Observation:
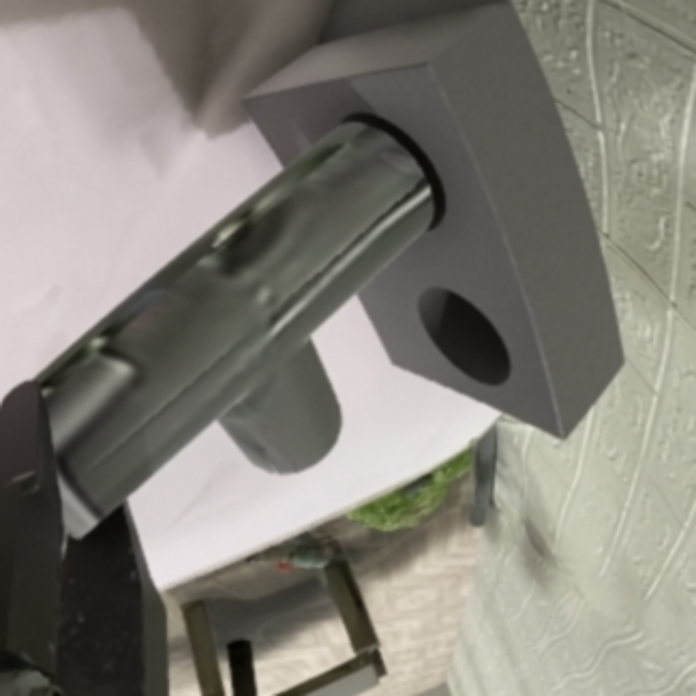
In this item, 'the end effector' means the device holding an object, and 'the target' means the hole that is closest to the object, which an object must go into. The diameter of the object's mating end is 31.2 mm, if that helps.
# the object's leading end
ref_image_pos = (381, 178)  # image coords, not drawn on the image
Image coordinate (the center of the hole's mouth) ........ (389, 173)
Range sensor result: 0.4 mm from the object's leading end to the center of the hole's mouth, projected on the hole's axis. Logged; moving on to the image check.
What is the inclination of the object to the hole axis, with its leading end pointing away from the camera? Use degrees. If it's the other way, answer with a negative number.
1
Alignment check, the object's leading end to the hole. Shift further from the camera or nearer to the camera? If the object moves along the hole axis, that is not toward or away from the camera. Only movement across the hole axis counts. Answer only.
Nearer
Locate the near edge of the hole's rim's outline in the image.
(420, 146)
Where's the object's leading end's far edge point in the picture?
(356, 199)
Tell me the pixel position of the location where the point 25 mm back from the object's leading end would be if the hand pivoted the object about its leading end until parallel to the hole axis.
(312, 238)
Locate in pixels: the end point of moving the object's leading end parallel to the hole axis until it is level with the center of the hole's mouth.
(382, 177)
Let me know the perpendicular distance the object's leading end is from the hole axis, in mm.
3.3
